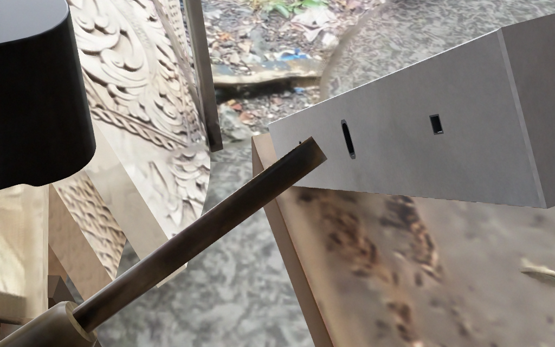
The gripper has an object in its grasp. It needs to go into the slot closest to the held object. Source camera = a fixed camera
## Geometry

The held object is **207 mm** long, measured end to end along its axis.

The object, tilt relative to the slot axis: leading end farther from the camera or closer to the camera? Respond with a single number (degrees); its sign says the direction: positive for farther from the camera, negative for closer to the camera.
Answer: -9
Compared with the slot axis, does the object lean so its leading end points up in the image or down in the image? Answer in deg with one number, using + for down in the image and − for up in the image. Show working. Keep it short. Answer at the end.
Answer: Leading end at x=319, y=147
50 mm back along its center line: x=188, y=243
If it were straight, that would be at x=162, y=193
The difference has a component of 56.4 px down in the image
At about 3.33 px/mm, that's 56.4 / 3.33 = 16.9 mm
Its tail end leans asin(16.9 / 50) = 20° that way, so its leading end points up in the image
So: -20
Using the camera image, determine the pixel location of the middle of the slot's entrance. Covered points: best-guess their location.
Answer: x=348, y=139
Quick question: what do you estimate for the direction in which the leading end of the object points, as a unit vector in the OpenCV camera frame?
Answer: [0.81, -0.59, 0.05]
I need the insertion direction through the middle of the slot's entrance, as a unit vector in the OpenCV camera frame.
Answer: [0.94, -0.28, 0.20]
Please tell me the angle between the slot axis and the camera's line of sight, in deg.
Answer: 71
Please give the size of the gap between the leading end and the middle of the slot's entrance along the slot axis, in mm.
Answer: 9.8
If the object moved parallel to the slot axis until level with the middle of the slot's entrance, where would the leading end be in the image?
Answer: x=348, y=139
